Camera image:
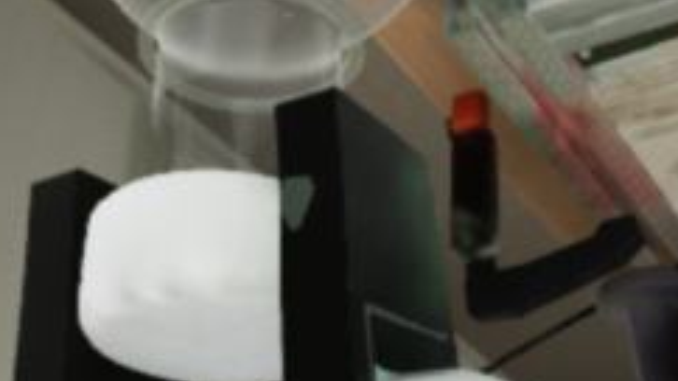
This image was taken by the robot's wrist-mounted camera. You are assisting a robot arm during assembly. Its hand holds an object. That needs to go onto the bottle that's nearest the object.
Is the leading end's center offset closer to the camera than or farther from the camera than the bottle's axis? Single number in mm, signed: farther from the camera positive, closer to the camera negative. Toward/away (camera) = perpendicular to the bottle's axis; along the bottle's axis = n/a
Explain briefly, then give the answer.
Leading end at (223, 235), bottle at (247, 123)
Gap along the axis ≈ 15.1 mm
Pushed straight on, it lands at (230, 114)
Its miss has a component of 8.3 px closer to the camera
Scale that way ≈ 4.53 px/mm
Offset = 8.3 / 4.53 = 1.8 mm
Final answer: -1.8
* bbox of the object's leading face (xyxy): [90, 167, 356, 291]
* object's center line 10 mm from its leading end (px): (216, 327)
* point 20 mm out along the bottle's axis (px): (239, 287)
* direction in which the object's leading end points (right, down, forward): [0.05, -0.77, 0.63]
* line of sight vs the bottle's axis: 59°
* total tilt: 1°
